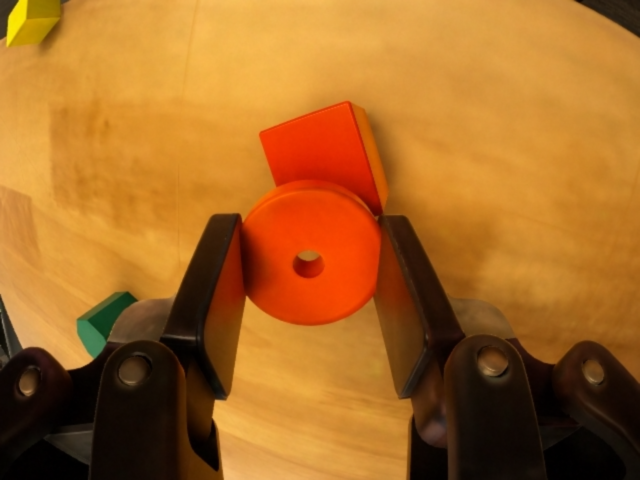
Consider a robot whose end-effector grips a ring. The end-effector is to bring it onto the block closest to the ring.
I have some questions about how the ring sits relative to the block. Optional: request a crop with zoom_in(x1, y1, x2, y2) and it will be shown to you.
zoom_in(180, 90, 570, 480)
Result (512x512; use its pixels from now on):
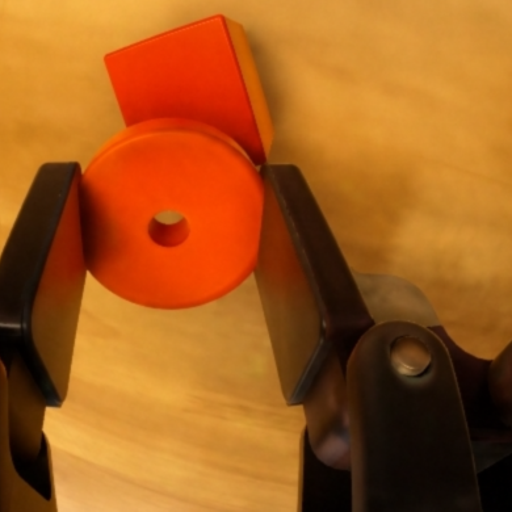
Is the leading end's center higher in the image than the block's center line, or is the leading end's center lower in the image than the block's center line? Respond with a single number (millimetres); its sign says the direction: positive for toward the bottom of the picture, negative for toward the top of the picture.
+19
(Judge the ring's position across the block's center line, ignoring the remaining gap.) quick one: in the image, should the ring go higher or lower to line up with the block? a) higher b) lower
a
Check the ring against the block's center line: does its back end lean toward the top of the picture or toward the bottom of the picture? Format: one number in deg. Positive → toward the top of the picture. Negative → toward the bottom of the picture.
-1.5
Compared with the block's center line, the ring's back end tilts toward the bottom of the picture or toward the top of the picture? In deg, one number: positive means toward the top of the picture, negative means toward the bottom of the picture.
-1.5
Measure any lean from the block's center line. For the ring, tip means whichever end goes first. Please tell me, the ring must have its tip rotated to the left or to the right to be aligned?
To the right.
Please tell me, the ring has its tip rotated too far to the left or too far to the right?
Too far to the left.
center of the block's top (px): (181, 107)
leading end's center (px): (170, 207)
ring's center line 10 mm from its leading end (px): (171, 230)
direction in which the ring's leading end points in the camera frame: [-0.04, -0.38, 0.92]
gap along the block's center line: 9 mm
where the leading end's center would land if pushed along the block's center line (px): (182, 191)
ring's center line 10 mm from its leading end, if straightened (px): (155, 228)
